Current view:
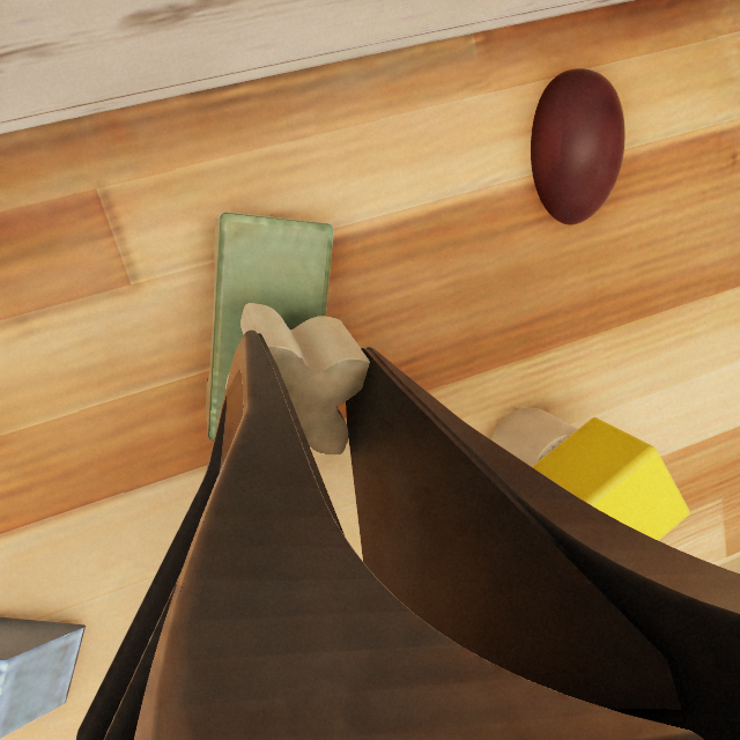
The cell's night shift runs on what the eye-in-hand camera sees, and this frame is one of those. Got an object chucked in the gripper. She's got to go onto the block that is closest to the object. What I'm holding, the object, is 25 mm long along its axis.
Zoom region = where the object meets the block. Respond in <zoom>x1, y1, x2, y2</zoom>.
<zoom>110, 90, 510, 490</zoom>
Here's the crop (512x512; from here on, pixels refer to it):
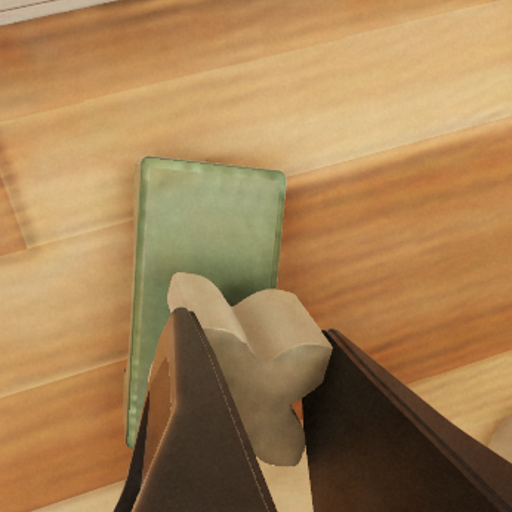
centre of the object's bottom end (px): (221, 339)
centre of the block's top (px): (206, 313)
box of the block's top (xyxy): [125, 155, 288, 452]
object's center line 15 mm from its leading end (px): (238, 374)
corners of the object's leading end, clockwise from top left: (172, 269), (297, 292), (265, 401), (145, 386)
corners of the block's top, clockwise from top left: (141, 155), (288, 172), (262, 452), (125, 451)
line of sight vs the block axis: 12.6 degrees
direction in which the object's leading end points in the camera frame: [-0.31, -0.43, 0.85]
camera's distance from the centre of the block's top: 16.8 cm
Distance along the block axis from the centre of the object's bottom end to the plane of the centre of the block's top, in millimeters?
Hard to tell from nearly end-on: about 13 to 31 mm. A look from the side would settle it.
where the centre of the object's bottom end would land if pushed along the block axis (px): (211, 323)
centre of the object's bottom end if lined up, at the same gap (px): (216, 328)
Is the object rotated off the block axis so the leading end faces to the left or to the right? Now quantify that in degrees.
2.4 degrees left
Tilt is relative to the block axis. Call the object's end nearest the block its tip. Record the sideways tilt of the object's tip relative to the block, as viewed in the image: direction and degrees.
Left, 2.4°
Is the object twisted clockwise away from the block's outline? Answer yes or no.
Yes
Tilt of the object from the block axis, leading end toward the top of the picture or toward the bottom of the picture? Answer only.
up
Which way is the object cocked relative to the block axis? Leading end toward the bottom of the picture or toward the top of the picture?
up
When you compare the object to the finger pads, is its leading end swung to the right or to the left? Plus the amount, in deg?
0.4 degrees left
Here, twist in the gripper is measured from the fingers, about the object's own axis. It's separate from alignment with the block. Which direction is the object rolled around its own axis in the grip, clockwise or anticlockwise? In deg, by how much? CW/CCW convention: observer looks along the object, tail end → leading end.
1.3 degrees clockwise
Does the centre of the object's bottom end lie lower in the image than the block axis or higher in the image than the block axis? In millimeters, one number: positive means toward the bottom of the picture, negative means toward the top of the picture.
2
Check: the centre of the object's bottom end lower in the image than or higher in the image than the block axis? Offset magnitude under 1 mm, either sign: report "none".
lower
